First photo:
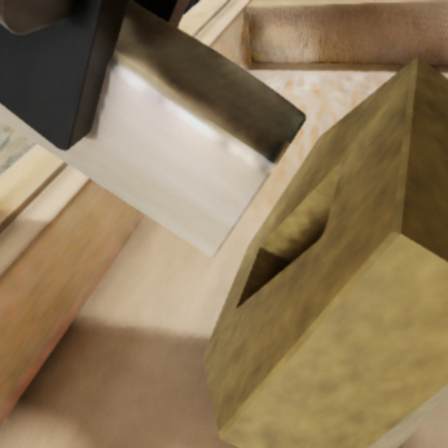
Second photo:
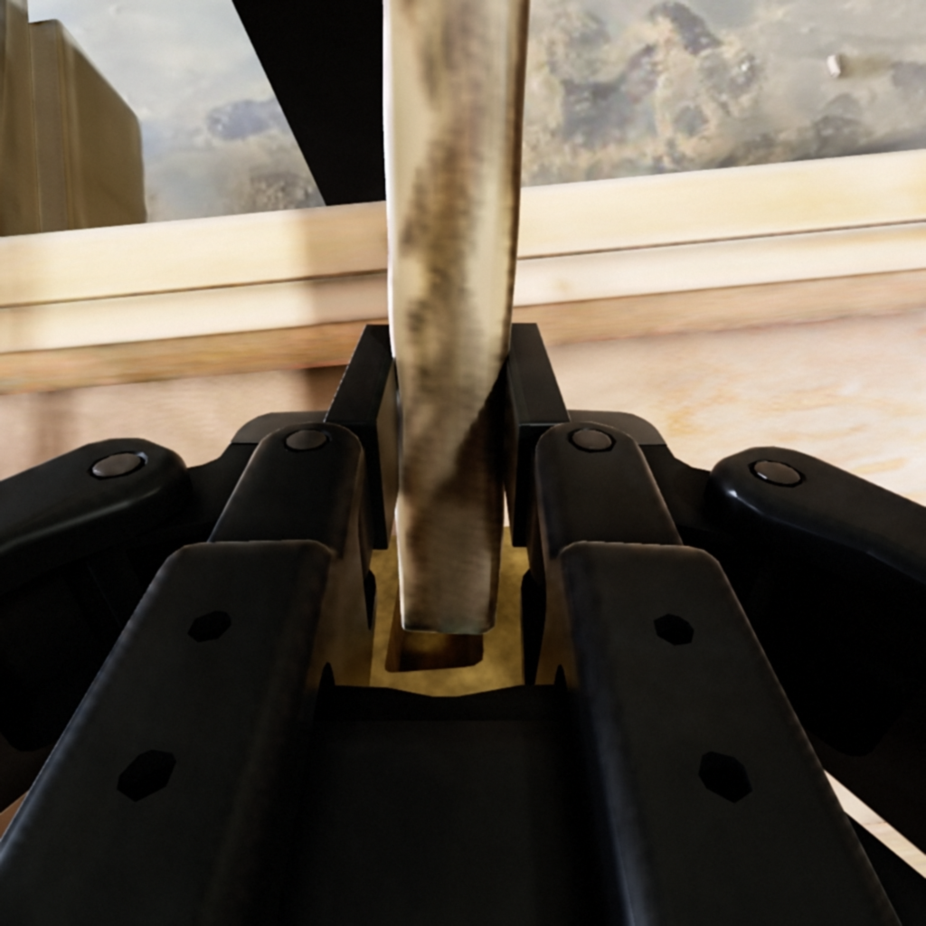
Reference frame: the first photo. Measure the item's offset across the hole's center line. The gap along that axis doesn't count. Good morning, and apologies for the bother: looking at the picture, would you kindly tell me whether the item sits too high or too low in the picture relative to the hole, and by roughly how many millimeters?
Too high, by 6 mm

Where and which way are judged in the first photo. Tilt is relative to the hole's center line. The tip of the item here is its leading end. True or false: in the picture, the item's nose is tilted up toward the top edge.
False

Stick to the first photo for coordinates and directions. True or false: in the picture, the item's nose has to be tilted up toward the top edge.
True

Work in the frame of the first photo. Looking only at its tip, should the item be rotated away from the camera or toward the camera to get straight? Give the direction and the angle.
Away from the camera, 6°

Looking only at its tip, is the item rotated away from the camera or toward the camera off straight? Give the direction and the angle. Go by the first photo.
Toward the camera, 6°

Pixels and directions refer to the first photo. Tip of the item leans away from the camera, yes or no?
No
